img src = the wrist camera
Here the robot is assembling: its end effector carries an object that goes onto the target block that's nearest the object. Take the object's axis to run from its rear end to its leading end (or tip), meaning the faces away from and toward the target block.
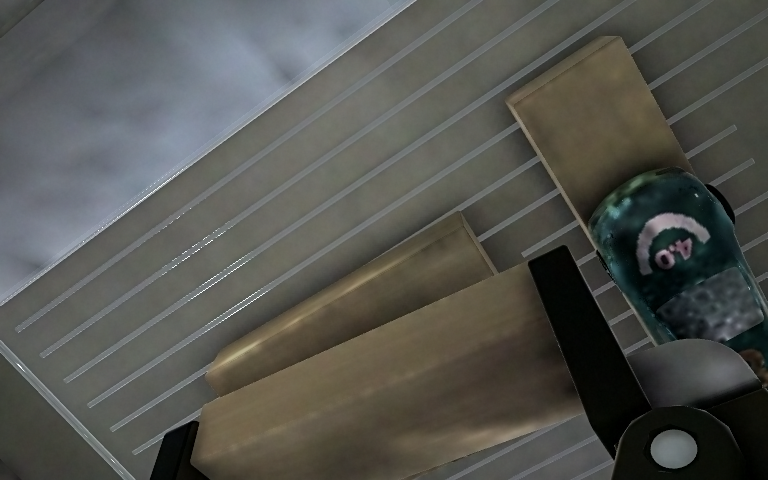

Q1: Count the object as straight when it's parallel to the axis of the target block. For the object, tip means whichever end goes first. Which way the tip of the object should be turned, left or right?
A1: It should be turned to the right.

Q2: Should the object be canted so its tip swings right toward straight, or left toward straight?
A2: Right

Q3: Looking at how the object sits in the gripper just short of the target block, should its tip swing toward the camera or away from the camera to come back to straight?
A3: Its tip should swing 16° away from the camera.

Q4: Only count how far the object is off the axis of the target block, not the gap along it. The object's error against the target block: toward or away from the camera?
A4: Toward

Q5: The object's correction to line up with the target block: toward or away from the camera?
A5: Away

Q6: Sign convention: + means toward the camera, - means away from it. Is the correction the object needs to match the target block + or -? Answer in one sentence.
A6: The correction is -.

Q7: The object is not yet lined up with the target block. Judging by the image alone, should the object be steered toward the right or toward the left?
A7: Toward the left

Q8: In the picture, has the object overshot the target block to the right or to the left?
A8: It has overshot to the right.

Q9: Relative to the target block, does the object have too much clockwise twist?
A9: Yes.
